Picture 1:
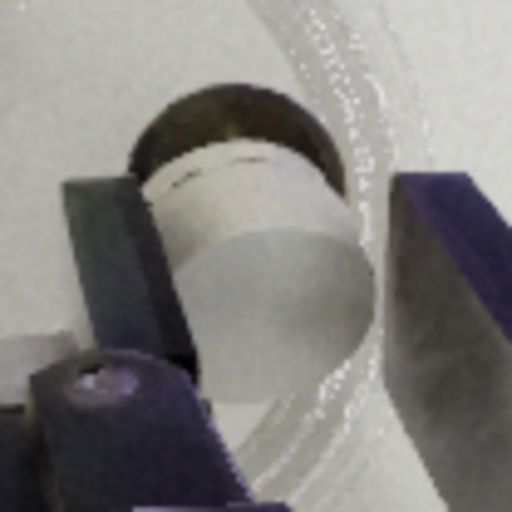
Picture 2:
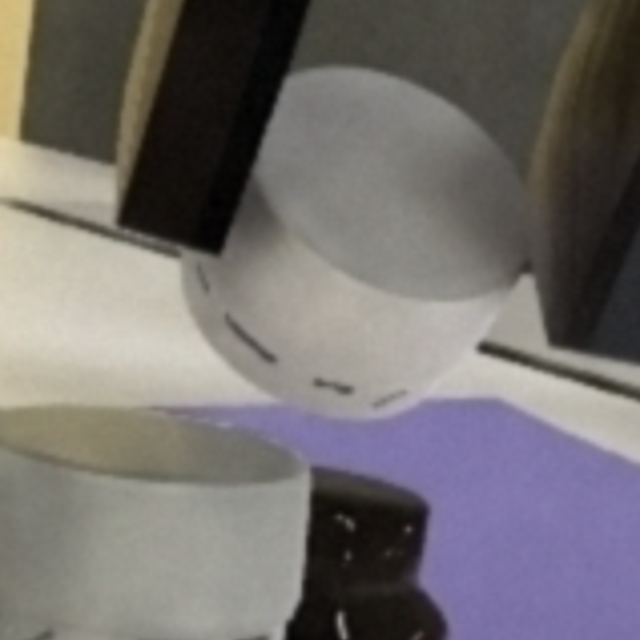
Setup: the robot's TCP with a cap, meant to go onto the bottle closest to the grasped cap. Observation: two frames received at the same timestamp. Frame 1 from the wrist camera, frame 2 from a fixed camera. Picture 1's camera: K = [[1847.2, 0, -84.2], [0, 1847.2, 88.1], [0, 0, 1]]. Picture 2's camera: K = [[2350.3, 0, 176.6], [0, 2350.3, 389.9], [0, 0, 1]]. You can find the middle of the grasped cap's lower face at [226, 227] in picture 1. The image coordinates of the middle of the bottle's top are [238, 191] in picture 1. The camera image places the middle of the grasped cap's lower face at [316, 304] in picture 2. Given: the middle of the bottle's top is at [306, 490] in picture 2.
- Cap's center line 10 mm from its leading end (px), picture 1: [253, 295]
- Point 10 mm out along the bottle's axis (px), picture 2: [324, 357]
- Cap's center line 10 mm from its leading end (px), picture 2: [372, 212]
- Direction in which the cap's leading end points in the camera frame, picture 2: [-0.34, 0.60, 0.73]
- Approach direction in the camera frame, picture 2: [-0.12, 0.98, 0.18]
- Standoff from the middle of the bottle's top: 14.4 mm
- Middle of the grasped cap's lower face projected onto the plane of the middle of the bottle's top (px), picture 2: [289, 500]
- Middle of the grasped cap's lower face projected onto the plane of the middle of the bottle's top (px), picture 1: [222, 227]

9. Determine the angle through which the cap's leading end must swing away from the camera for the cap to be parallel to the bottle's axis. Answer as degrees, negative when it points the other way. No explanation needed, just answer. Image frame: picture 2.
-38

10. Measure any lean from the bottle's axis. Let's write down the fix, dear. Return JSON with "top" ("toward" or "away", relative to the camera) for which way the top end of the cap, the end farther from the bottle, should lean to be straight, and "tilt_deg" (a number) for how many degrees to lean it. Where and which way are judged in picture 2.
{"top": "away", "tilt_deg": 38}

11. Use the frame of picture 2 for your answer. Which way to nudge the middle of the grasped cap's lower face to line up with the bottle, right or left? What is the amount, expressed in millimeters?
1.1 mm right

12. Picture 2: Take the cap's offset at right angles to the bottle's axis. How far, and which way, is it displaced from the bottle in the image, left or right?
1.1 mm left

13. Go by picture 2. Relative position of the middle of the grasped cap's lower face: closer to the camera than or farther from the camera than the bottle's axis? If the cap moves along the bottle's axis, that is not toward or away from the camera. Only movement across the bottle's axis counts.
Closer

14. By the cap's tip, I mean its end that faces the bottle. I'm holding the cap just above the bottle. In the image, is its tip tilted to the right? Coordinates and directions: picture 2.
No

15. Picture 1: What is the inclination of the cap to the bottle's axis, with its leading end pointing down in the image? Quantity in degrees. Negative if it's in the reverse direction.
-38

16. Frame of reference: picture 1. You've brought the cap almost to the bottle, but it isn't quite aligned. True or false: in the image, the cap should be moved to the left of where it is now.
False

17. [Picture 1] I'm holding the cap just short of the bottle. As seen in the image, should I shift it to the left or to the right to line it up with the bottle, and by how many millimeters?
To the right, 1.7 mm
